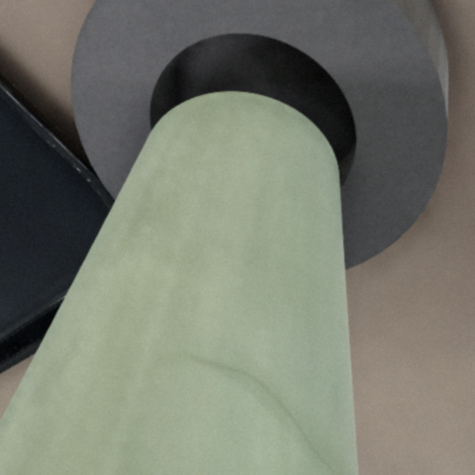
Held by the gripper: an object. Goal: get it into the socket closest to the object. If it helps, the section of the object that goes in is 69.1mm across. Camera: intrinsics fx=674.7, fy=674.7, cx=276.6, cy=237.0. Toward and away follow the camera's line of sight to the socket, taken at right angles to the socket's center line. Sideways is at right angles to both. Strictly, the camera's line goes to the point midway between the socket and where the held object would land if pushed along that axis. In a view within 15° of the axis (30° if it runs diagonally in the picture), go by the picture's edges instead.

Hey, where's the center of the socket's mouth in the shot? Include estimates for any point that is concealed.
x=250, y=136

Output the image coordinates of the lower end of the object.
x=242, y=170

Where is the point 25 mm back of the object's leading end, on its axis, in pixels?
x=231, y=220

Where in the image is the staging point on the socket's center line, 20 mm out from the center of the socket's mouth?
x=235, y=167

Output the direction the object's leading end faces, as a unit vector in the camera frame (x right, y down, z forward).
[0.09, -0.70, 0.71]

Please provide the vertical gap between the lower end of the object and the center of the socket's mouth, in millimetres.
6.4

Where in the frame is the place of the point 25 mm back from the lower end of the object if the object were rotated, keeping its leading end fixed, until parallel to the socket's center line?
x=222, y=212

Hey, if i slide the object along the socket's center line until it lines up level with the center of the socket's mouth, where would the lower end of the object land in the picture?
x=246, y=160

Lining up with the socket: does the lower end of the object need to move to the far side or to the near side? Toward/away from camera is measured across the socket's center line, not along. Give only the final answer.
near side

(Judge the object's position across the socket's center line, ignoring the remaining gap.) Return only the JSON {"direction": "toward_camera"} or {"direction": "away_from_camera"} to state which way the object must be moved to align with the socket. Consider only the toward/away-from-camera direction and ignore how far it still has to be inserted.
{"direction": "toward_camera"}

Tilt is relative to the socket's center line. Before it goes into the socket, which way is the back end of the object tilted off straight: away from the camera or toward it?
The back end is tilted 4° away from the camera.

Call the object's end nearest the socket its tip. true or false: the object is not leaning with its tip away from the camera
true

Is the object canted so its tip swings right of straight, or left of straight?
Left
